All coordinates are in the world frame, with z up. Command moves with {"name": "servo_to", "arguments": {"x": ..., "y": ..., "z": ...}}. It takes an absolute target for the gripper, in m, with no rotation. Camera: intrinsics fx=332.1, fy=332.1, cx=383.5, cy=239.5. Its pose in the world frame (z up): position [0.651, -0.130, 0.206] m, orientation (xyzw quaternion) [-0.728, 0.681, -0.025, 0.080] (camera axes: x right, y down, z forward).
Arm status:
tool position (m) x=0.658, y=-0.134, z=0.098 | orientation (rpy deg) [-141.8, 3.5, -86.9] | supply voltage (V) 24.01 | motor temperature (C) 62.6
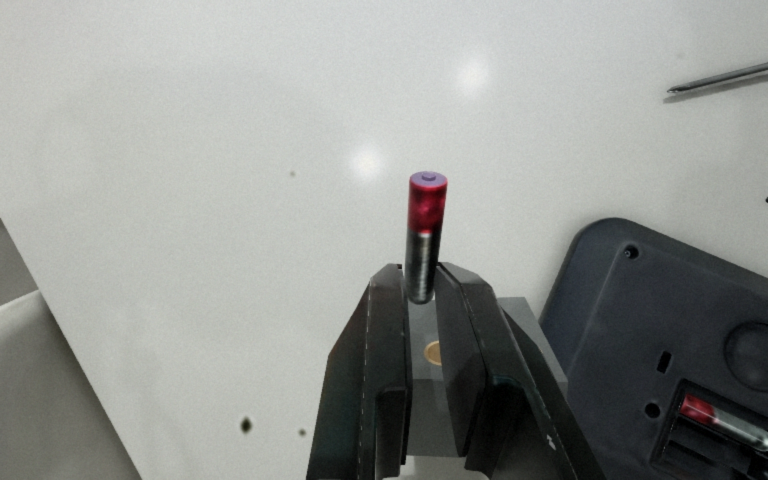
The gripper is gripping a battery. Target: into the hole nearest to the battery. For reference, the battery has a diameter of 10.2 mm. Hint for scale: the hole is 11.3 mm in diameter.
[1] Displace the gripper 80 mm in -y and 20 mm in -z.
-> {"name": "servo_to", "arguments": {"x": 0.658, "y": -0.214, "z": 0.078}}
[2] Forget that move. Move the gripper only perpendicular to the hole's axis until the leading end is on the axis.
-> {"name": "servo_to", "arguments": {"x": 0.659, "y": -0.141, "z": 0.097}}
